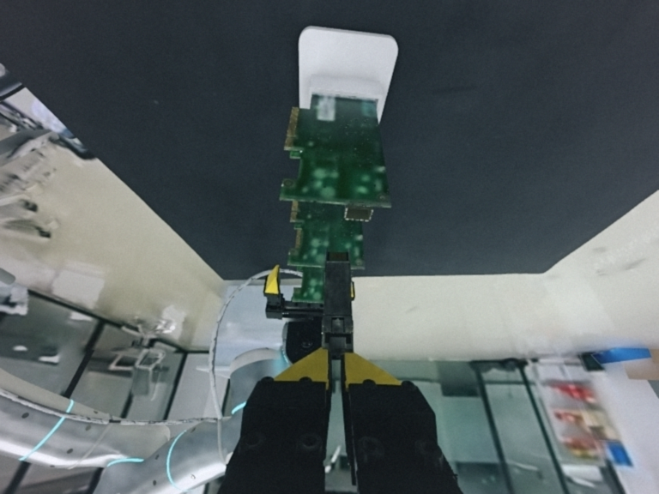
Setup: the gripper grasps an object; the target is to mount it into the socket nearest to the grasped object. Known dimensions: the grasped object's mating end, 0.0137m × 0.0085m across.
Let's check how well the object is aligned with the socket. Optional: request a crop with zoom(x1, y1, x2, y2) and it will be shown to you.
zoom(260, 180, 430, 350)
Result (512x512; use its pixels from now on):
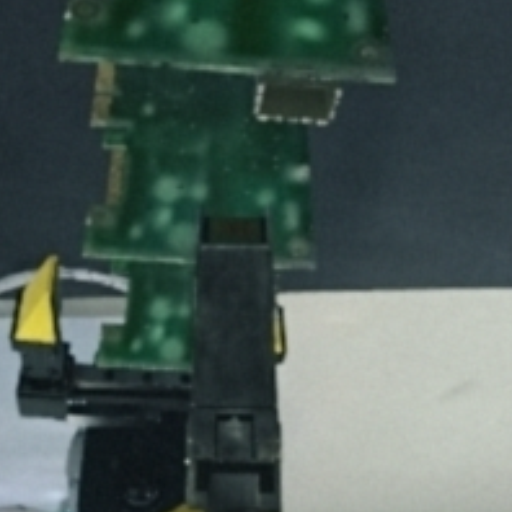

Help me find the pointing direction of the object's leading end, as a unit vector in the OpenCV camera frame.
[0.02, -0.79, 0.61]

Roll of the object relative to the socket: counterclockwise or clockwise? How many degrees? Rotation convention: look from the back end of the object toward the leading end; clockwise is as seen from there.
counterclockwise, 7°

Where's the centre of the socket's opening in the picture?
[296, 103]

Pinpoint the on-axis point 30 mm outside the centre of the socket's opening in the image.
[303, 236]

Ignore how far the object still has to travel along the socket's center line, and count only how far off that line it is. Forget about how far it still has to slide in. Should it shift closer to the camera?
Yes

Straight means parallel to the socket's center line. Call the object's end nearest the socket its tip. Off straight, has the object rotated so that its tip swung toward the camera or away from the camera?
Away from the camera

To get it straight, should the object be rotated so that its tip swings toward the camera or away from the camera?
Toward the camera

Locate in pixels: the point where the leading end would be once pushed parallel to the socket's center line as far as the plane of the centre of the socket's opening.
[235, 130]

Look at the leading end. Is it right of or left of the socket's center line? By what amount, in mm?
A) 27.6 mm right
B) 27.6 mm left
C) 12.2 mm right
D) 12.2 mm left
D

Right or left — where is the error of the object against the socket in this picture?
Left

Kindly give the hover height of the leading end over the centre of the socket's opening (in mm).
19.9 mm

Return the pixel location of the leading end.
[234, 213]
